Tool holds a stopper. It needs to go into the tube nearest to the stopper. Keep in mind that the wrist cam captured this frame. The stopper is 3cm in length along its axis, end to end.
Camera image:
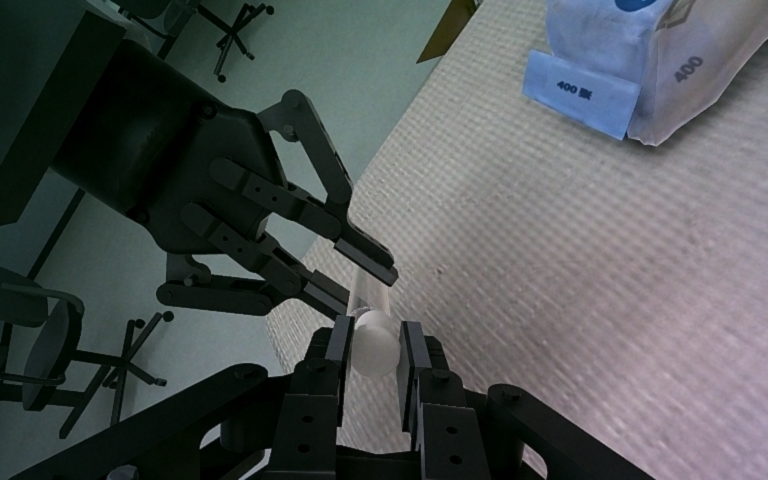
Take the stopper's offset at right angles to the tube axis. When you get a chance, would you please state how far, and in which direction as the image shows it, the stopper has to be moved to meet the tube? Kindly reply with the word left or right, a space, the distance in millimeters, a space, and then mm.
left 2.9 mm
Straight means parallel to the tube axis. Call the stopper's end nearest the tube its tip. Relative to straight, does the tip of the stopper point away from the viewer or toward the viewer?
away
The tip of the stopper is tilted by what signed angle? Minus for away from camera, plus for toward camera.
-5°
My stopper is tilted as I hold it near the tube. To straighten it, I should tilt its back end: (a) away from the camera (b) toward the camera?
a
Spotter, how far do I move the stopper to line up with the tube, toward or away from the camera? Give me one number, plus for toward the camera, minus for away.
-0.9 mm
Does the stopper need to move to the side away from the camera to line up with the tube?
Yes
